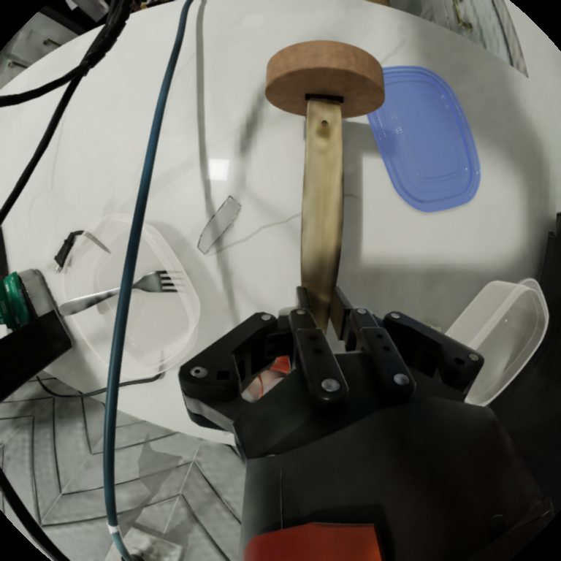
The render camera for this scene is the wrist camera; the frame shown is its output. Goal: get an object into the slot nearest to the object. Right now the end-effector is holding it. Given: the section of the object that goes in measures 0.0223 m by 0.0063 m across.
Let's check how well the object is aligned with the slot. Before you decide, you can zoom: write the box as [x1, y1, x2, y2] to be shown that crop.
[260, 60, 400, 200]
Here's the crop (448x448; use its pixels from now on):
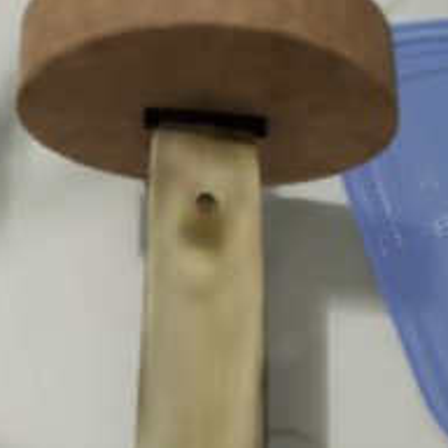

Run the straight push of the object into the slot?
No. Twist the object 5° counterclockwise, as seen from its back end. Then push it straight in.

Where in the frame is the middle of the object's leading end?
(205,129)

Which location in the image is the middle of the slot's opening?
(207,122)

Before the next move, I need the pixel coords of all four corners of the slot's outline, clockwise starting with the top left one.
(144,106), (275,117), (266,138), (143,128)

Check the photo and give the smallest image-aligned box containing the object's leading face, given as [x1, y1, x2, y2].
[155, 117, 255, 142]

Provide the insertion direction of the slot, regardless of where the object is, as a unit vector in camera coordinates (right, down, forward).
[0.04, -0.96, -0.26]

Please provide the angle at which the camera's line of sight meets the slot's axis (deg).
63°

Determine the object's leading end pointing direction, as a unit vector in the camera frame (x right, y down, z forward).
[0.06, -0.97, -0.25]

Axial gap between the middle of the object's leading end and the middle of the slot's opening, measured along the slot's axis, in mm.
2.1 mm

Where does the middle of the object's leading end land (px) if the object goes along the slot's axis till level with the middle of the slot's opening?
(205,121)

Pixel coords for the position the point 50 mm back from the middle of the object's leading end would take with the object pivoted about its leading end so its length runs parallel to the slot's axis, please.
(201,347)

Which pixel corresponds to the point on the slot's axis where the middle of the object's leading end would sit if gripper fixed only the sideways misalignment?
(207,130)
